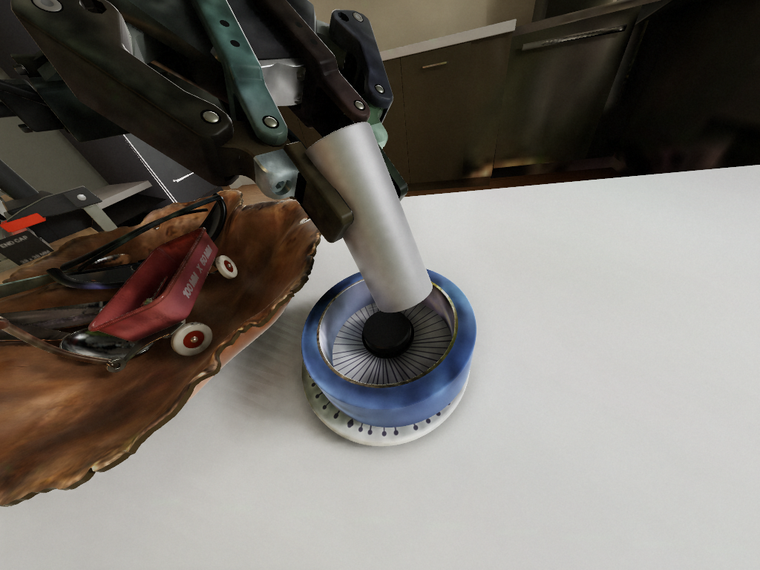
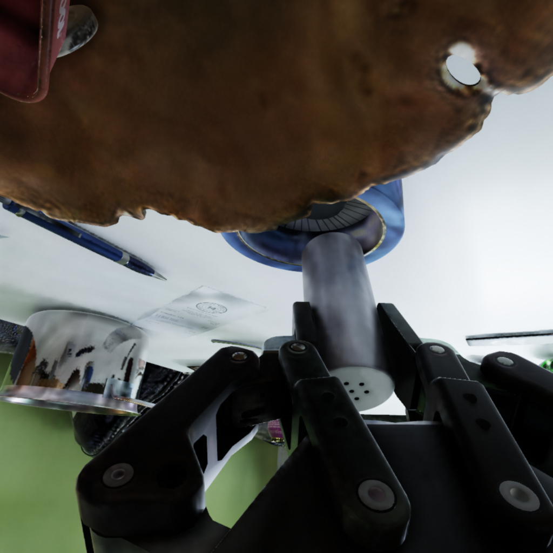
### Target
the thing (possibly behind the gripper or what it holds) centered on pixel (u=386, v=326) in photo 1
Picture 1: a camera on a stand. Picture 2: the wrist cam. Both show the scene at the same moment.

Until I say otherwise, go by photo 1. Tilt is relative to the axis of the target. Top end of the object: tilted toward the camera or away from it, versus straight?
Away
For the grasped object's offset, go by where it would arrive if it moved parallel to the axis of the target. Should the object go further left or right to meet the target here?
left
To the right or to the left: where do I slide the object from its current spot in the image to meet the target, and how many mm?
To the left, 13.6 mm
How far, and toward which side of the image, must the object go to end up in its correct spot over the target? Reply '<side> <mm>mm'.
left 13.6mm
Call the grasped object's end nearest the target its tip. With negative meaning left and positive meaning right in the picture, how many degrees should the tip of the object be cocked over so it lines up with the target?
-13°
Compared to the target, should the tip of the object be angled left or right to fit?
Left.
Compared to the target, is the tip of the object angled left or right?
Right.
